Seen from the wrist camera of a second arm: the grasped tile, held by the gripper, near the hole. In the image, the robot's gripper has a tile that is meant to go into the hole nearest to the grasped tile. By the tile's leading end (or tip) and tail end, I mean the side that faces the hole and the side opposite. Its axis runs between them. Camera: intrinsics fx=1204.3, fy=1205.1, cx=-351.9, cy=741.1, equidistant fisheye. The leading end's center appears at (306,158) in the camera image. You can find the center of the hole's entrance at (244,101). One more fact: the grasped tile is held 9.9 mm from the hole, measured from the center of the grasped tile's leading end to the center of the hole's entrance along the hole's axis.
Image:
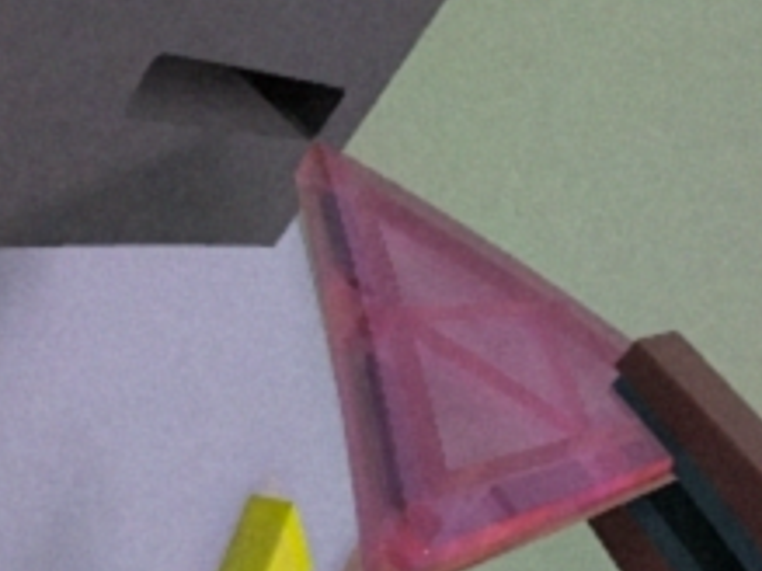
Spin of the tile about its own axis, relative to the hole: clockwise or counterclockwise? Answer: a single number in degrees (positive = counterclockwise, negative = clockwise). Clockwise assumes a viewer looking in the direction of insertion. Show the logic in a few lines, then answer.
Across its leading end, its midline runs from (295,177) to (318,138)
Matched to the hole, that would run from (294,177) to (318,138)
So it's rolled about 1° counterclockwise
=> 1
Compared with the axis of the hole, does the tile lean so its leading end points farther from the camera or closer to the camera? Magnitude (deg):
Farther, 1 deg
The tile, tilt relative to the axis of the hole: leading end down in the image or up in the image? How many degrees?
Down, 3 deg
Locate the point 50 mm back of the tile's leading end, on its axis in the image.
(608,473)
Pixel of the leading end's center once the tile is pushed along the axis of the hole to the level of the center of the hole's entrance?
(252,105)
